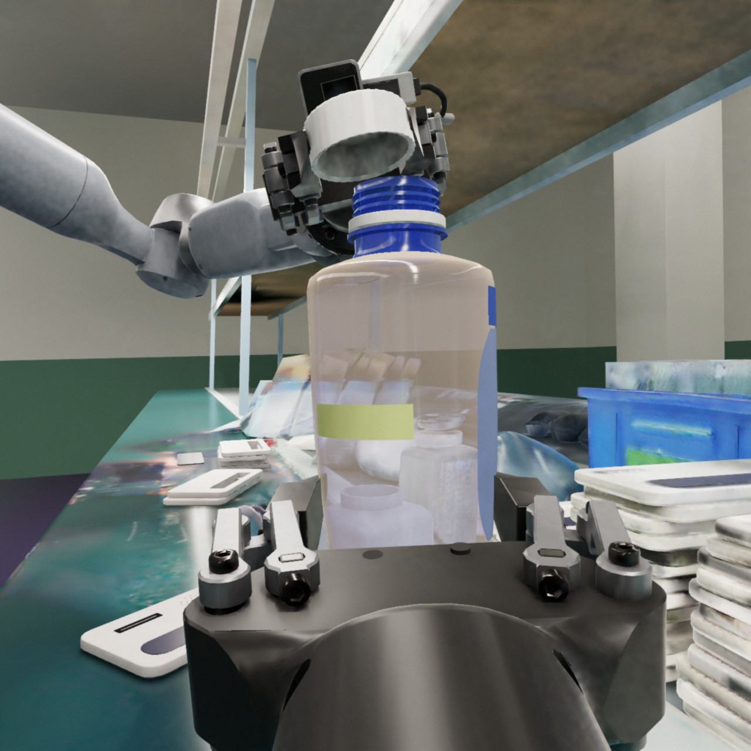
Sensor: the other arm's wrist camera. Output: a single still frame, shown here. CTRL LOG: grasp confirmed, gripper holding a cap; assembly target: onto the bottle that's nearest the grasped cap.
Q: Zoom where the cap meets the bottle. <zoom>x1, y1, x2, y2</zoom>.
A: <zoom>220, 40, 460, 280</zoom>
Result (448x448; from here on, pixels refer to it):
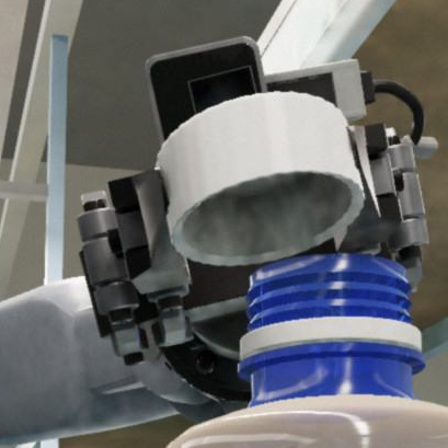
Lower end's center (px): (268, 222)
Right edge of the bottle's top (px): (407, 274)
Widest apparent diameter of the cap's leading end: 198 px
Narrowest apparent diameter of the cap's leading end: 84 px
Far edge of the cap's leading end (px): (273, 261)
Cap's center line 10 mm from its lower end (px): (257, 171)
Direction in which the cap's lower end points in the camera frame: [0.21, 0.97, -0.08]
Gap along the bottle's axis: 8 mm
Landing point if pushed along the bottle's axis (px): (269, 268)
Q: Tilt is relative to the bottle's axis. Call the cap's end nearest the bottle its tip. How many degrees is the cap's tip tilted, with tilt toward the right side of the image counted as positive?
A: 11°
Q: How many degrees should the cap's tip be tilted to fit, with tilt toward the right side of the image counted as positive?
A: -11°
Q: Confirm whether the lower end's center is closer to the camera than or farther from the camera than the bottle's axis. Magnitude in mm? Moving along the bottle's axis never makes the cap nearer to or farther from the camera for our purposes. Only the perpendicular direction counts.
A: 7 mm closer
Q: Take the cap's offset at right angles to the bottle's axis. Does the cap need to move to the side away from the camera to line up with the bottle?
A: Yes
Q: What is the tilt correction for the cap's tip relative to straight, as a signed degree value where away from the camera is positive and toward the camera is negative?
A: +6°
